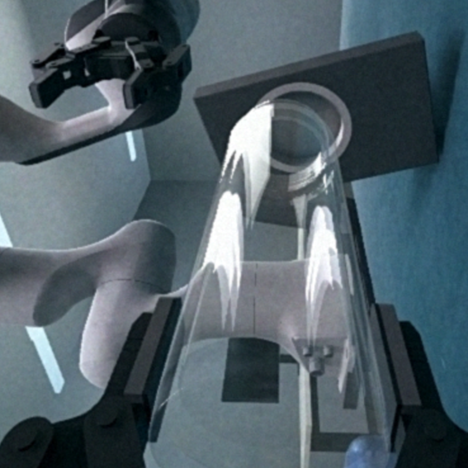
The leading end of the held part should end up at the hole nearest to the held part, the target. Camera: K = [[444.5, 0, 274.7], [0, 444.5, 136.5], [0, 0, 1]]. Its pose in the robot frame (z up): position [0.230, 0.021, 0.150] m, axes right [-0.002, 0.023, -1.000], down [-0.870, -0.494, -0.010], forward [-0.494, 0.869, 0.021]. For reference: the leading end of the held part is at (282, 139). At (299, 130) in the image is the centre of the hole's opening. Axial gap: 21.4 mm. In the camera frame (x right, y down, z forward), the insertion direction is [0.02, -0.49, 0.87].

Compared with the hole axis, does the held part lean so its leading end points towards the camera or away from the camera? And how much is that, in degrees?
away, 3°
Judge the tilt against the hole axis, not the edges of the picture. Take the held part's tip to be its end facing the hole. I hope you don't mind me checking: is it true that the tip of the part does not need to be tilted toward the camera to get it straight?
No
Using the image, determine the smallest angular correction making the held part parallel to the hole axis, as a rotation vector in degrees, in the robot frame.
[1, 0, -3]
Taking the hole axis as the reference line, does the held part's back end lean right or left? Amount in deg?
left, 1°
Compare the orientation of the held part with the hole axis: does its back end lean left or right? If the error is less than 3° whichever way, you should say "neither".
neither
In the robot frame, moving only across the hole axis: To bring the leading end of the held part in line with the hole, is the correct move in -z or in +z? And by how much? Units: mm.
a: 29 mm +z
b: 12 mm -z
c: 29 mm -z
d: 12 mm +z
b
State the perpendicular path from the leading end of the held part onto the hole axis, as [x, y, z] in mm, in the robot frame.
[-4.5, 0.0, -12.2]
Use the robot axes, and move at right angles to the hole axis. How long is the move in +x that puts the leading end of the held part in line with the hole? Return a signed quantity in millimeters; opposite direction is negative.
-5
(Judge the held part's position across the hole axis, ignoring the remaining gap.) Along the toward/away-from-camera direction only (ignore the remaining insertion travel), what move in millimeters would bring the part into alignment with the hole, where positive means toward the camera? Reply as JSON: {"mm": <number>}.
{"mm": -5}
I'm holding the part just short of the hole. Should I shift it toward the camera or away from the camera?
I should shift it away from the camera.
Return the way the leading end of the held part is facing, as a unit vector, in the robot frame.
[-0.06, 1.00, -0.01]
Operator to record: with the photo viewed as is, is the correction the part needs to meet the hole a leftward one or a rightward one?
Rightward
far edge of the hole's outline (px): (300, 166)
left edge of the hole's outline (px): (256, 131)
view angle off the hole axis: 29°
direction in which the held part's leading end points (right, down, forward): [0.03, -0.44, 0.90]
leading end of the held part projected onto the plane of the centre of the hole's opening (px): (282, 124)
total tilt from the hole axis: 4°
